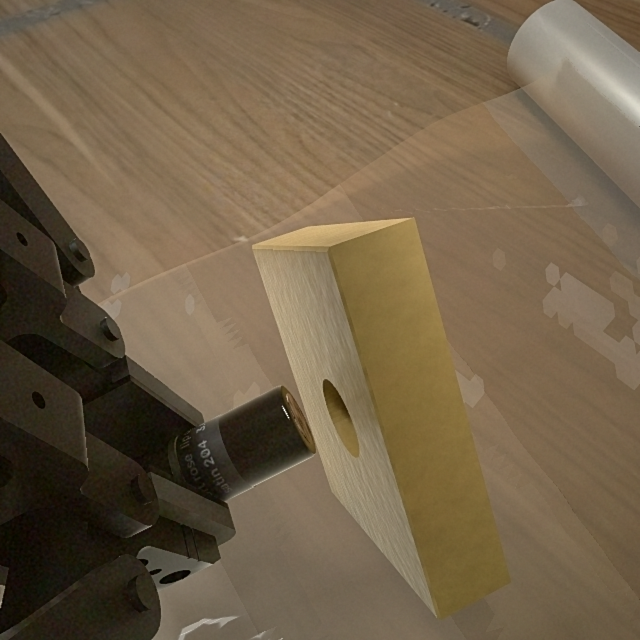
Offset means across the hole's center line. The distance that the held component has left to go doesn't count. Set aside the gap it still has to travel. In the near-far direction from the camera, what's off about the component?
It's too near the camera.

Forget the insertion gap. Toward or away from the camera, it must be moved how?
Away from the camera

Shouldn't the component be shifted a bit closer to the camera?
No

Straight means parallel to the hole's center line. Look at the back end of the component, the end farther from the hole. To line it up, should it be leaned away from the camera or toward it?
Toward it

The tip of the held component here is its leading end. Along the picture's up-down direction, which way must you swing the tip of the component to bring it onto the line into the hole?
Downward

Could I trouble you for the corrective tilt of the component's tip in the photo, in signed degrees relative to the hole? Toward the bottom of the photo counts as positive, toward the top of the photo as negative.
+4.0°

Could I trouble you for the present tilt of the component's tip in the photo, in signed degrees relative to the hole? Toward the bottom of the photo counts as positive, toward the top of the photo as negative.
-4.0°

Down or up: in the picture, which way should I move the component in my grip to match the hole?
down

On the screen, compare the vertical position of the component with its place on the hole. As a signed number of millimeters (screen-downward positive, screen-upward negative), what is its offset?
-3.5 mm

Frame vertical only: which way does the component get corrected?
Toward the bottom
